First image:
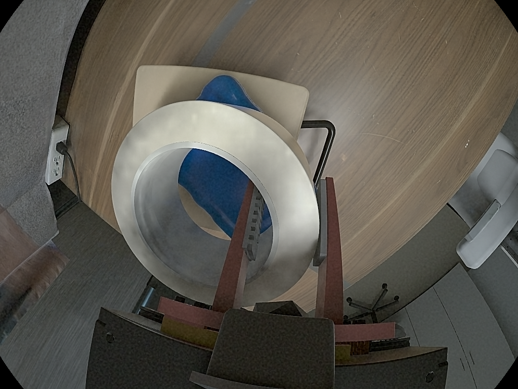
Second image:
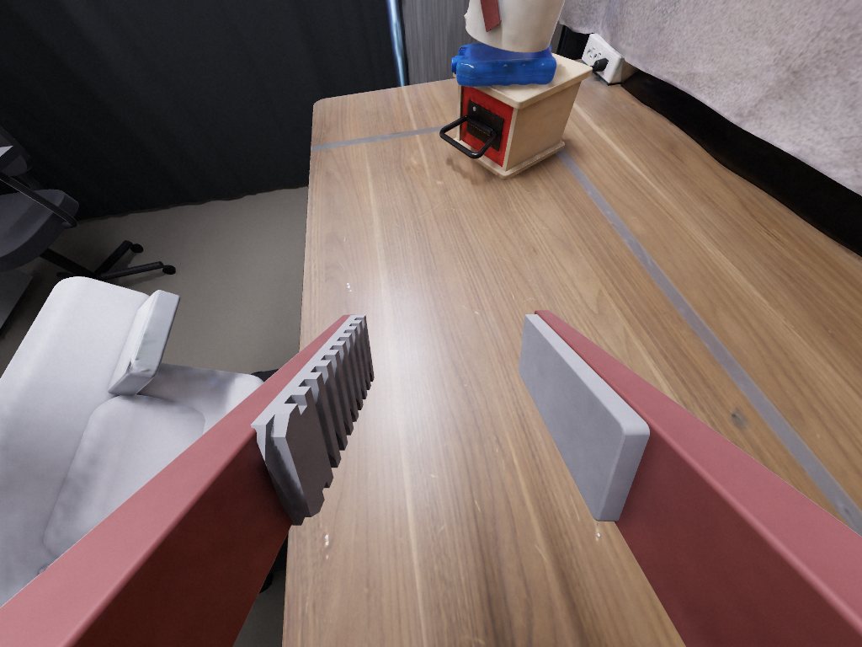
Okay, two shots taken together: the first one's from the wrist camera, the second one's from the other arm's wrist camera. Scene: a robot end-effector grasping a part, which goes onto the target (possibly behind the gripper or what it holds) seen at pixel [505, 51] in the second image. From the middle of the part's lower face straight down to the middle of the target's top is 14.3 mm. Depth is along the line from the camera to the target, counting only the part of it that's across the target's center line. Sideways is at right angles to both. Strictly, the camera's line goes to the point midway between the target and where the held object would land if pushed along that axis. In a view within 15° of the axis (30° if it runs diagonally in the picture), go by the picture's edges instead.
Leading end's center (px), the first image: [226, 194]
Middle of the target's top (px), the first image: [236, 180]
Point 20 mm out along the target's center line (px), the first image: [230, 193]
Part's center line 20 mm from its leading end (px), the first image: [216, 206]
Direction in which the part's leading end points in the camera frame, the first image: [0.18, -0.35, 0.92]
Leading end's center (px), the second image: [506, 34]
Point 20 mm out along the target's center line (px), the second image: [508, 30]
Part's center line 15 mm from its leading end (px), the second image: [510, 18]
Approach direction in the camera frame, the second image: [0.06, 0.47, 0.88]
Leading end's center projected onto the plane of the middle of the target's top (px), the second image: [504, 49]
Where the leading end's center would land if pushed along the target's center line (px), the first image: [231, 185]
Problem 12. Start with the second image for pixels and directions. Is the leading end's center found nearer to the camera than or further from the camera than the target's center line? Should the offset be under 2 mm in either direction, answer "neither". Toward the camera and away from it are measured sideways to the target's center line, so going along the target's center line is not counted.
Further
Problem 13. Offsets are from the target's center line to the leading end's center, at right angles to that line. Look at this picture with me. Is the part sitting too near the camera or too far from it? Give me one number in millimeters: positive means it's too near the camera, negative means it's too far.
-6 mm
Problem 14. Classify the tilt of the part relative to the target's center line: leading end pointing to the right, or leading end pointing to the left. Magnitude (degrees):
Left, 9 degrees
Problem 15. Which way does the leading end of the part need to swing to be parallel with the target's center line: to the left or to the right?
Right
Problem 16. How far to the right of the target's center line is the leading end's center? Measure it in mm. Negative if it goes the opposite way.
-1
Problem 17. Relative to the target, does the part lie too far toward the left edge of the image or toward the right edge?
It lies too far toward the left edge.
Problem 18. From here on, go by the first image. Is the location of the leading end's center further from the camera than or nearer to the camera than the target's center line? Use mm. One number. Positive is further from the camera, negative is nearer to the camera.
+5
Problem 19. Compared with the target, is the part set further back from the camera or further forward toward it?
Further back
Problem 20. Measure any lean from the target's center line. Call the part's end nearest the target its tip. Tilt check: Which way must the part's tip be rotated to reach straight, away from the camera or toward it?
The tip must be rotated 3° toward the camera.
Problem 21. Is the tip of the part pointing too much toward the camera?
No
